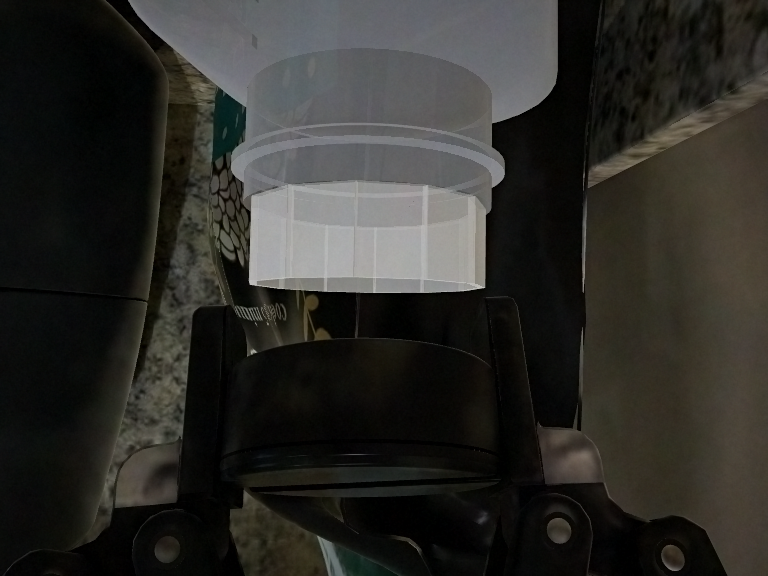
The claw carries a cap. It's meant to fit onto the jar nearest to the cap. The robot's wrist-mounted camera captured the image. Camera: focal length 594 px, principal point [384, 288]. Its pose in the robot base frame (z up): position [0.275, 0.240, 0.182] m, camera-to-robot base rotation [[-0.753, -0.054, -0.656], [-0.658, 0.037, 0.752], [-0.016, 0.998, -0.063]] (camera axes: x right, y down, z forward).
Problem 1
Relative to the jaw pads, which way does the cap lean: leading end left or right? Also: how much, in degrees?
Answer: 3° right

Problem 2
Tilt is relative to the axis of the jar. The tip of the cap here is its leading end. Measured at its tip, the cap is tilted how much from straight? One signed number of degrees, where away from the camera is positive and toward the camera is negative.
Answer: +21°

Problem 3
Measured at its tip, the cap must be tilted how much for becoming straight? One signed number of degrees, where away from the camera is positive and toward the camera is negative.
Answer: -21°

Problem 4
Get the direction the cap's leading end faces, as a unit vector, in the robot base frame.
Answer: [-0.21, 0.28, -0.94]

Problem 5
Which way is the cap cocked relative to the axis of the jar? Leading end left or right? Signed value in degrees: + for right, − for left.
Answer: -1

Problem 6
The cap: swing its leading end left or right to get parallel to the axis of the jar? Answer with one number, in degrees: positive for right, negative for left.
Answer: 1

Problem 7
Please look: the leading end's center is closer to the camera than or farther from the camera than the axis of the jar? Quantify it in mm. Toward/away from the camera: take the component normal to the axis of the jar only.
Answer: Can't tell exactly from this view: somewhere between 1 mm closer and 12 mm farther. I'd look again from closer, or from another side.

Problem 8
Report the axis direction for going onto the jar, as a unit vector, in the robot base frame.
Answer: [0.00, 0.00, -1.00]

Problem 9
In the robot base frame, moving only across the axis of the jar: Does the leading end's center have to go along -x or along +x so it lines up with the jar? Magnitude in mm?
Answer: 2 mm +x
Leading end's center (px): [362, 379]
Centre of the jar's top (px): [366, 286]
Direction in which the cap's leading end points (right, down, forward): [-0.01, -0.91, 0.41]
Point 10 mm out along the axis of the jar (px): [365, 336]
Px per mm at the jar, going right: 5.0
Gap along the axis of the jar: 19 mm
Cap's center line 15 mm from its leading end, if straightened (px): [361, 454]
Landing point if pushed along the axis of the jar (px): [364, 287]
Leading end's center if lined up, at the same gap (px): [364, 381]
